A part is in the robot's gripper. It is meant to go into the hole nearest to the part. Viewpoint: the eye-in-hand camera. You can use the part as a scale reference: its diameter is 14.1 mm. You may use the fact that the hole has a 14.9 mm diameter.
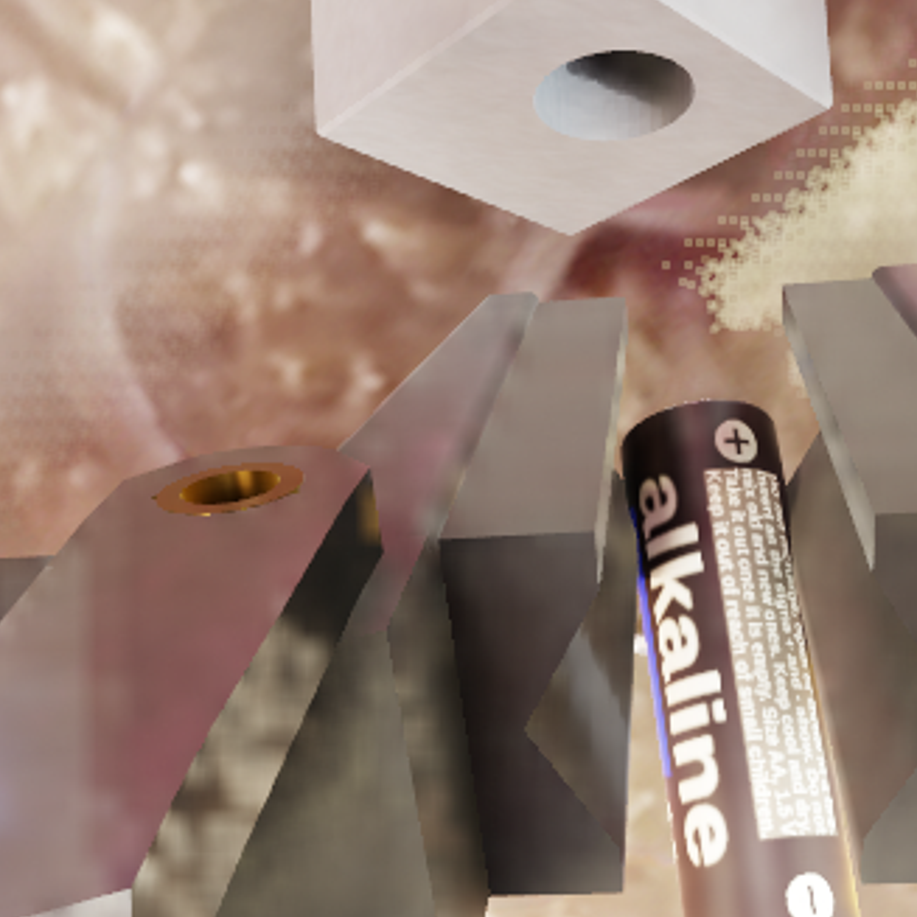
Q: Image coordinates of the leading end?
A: (694, 422)

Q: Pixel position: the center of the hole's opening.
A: (614, 98)

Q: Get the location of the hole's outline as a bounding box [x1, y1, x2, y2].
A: [533, 50, 695, 140]

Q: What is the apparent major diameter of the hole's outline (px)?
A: 162

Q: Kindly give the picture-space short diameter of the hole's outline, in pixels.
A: 89

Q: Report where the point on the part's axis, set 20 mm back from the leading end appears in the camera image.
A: (726, 631)

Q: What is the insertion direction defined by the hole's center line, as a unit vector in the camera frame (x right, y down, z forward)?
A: [-0.05, -1.00, 0.07]

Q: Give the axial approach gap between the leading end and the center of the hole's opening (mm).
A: 30.7

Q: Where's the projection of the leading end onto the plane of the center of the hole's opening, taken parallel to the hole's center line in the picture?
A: (674, 96)

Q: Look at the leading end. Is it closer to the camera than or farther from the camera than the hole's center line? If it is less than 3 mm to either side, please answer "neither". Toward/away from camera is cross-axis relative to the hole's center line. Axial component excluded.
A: neither

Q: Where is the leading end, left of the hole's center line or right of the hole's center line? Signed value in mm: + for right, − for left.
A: 5.5

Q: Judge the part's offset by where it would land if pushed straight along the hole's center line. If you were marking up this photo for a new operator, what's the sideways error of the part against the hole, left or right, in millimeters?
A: Right, 5.5 mm

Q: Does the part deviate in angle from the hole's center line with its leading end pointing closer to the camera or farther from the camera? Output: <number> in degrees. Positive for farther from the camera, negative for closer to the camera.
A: 10

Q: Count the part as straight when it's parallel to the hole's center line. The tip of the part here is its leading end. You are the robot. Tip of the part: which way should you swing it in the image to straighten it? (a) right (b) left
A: a

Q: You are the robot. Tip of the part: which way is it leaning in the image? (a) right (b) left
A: b
